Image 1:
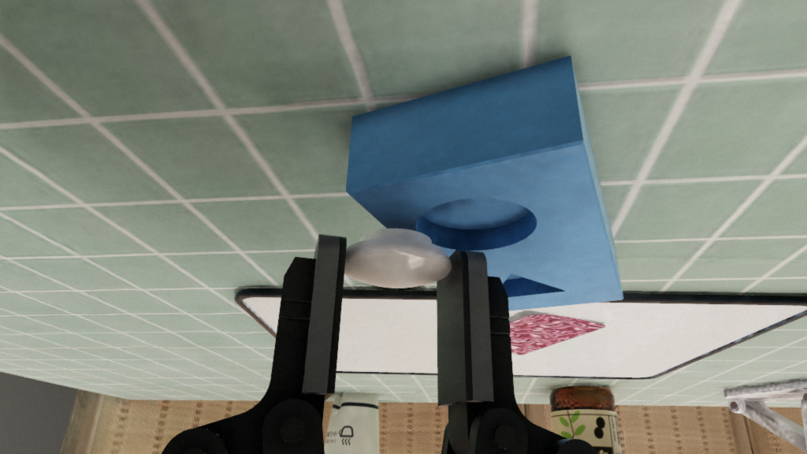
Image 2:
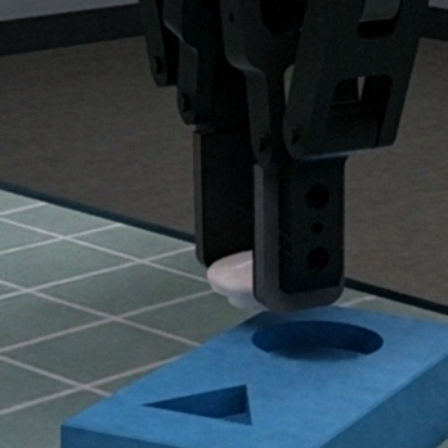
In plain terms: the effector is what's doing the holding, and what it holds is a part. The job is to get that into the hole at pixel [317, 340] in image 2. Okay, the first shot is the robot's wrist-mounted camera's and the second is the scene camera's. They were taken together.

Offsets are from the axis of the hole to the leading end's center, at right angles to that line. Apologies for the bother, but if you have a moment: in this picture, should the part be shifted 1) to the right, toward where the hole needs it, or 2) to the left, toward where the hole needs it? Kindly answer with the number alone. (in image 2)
1
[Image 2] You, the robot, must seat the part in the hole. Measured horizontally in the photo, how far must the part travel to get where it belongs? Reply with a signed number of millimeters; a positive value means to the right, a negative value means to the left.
+13 mm
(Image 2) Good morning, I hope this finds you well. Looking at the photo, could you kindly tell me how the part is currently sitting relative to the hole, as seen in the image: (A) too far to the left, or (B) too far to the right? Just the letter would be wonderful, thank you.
A
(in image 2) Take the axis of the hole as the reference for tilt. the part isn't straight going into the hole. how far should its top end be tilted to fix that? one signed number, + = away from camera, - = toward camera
+2.3°
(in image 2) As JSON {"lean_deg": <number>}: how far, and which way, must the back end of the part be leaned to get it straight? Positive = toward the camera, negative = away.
{"lean_deg": -2.3}
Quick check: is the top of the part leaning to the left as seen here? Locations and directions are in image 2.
Yes.
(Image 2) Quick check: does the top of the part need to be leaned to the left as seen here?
No.
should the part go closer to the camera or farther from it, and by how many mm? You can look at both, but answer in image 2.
closer to the camera, 17 mm
